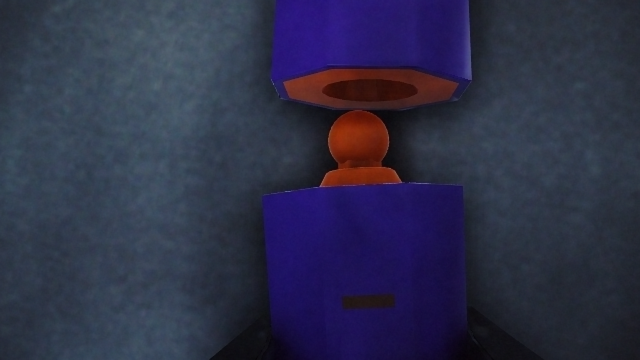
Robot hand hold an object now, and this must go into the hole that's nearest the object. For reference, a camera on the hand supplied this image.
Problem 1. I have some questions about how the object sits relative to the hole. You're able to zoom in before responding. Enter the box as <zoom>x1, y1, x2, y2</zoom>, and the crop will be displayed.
<zoom>190, 0, 530, 340</zoom>
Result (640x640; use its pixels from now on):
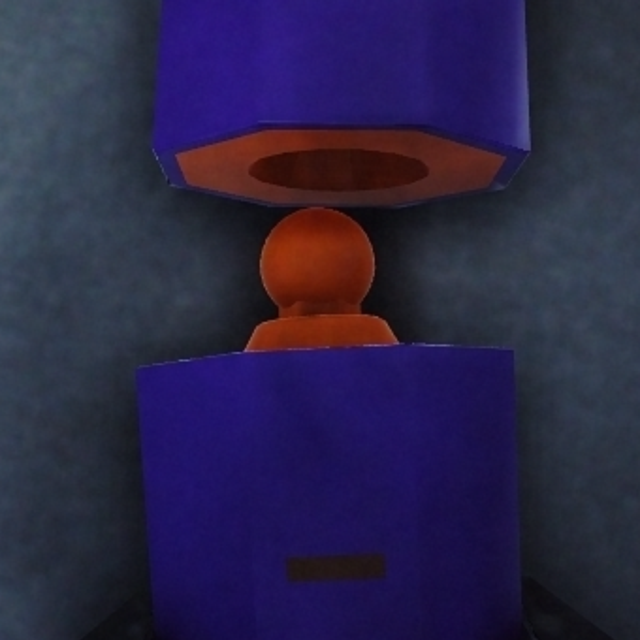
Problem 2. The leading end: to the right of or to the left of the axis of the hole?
Left
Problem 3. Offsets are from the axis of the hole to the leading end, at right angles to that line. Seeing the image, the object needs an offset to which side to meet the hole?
The right
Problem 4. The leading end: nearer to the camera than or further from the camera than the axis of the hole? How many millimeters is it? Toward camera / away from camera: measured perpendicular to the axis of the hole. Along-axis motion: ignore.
Further, 2 mm
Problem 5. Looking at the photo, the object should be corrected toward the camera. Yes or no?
Yes
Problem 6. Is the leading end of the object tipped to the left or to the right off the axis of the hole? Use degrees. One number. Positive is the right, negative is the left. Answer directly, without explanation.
-4
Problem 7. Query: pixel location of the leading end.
(314, 208)
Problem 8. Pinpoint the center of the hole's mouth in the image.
(338, 170)
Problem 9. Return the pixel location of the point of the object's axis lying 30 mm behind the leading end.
(330, 522)
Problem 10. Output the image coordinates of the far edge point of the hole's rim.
(337, 188)
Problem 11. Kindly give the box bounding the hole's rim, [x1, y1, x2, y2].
[251, 149, 425, 188]
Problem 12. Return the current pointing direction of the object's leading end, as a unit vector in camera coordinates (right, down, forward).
[-0.05, -0.99, 0.10]
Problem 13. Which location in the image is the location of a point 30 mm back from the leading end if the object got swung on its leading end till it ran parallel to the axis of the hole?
(309, 522)
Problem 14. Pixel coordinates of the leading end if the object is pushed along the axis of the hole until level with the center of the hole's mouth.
(315, 173)
